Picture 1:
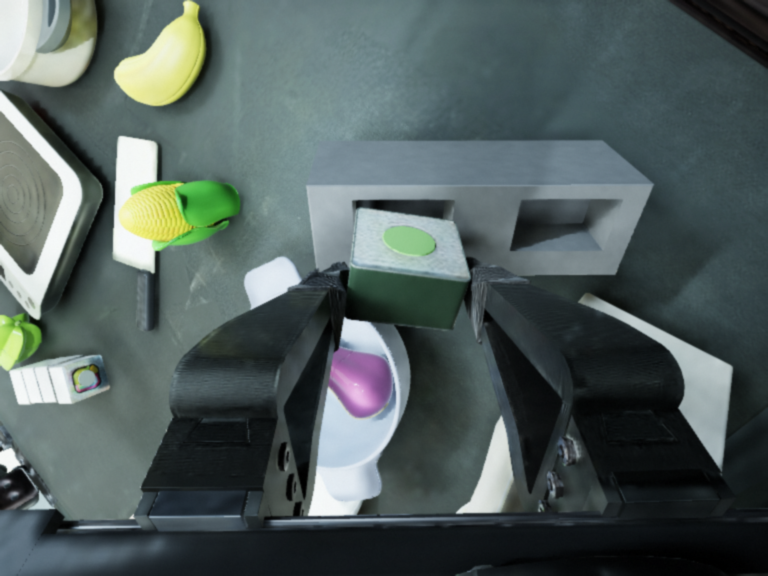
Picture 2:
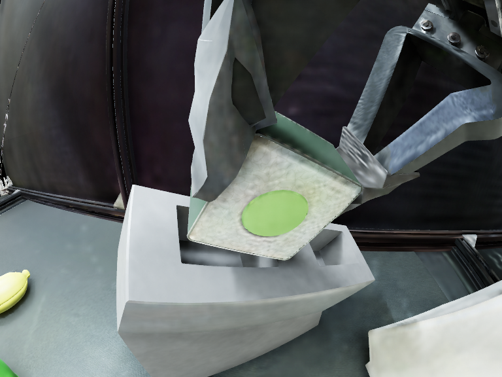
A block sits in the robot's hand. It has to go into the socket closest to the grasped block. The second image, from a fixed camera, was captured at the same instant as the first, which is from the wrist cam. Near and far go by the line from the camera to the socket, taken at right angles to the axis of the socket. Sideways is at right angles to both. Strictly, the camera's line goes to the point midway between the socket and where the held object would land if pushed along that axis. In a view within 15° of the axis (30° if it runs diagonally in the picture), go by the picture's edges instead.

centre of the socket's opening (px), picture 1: (402, 226)
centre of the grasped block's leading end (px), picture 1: (401, 238)
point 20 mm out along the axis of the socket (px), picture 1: (405, 254)
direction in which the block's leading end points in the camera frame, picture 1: [0.00, -0.61, 0.79]
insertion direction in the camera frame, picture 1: [-0.01, -0.62, 0.78]
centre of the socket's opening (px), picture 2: (229, 238)
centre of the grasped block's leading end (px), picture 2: (238, 226)
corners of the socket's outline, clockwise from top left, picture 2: (176, 204), (262, 219), (279, 267), (181, 264)
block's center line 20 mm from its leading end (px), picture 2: (270, 186)
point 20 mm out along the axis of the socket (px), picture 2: (258, 203)
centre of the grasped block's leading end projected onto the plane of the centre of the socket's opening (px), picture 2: (227, 238)
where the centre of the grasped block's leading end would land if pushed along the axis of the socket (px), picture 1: (400, 227)

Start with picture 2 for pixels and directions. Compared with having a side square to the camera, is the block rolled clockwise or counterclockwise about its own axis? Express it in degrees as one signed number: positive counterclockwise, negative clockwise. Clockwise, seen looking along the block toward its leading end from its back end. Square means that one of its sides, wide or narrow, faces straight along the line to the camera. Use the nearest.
34

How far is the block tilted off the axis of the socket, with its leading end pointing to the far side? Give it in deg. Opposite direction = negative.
0

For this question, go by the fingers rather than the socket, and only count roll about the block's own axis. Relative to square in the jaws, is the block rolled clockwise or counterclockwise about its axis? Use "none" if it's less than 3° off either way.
clockwise

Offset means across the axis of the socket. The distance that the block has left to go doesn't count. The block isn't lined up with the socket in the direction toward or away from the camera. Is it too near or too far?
Too near

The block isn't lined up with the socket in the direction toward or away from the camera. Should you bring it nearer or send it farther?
Farther

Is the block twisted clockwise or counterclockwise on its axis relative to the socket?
clockwise

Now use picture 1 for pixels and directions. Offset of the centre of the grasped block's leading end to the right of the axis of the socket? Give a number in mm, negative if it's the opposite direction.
-0.8

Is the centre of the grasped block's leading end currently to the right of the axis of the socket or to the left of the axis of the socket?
left
